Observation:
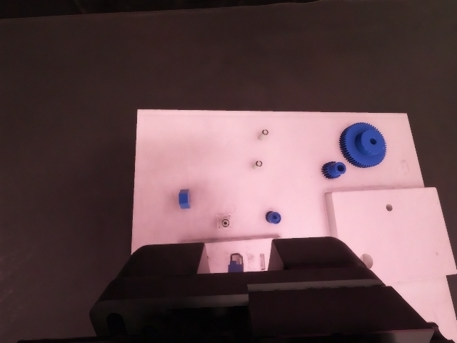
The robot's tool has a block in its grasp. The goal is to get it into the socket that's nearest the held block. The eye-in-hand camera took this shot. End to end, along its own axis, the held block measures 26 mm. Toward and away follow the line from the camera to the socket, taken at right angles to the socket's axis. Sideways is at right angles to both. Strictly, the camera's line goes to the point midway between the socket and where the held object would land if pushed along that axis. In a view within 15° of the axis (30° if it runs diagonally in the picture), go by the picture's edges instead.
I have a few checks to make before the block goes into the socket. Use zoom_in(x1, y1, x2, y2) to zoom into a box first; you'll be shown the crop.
zoom_in(180, 220, 280, 320)
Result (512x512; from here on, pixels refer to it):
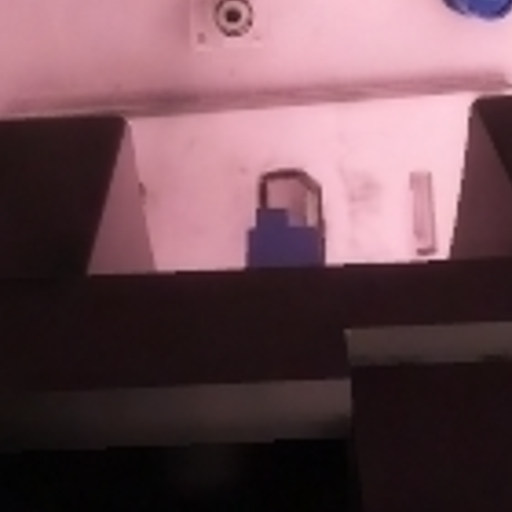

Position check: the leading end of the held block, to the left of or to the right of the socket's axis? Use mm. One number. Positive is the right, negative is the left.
-4.1

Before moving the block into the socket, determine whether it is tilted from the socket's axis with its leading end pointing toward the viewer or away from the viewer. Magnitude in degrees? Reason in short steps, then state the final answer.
Leading end at (282, 257)
10 mm back along its center line: (284, 288)
If it were straight, that would be at (291, 280)
The difference has a component of 3.9 px away from the viewer
At about 6.25 px/mm, that's 3.9 / 6.25 = 0.6 mm
Its back end leans asin(0.6 / 10) = 3° that way, so its leading end points toward the viewer
So: 3 deg toward

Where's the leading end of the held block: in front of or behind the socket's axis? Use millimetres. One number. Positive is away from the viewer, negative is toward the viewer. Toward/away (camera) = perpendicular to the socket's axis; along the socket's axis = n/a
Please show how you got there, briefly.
Leading end at (282, 257), socket at (292, 225)
Gap along the axis ≈ 27.6 mm
Pushed straight in, it lands at (262, 205)
Its miss has a component of 31.3 px toward the viewer
Scale that way ≈ 4.96 px/mm
Offset = 31.3 / 4.96 = 6.3 mm
So: -6.3
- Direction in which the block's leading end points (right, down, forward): [0.00, 0.05, 1.00]
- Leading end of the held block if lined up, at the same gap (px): (317, 280)
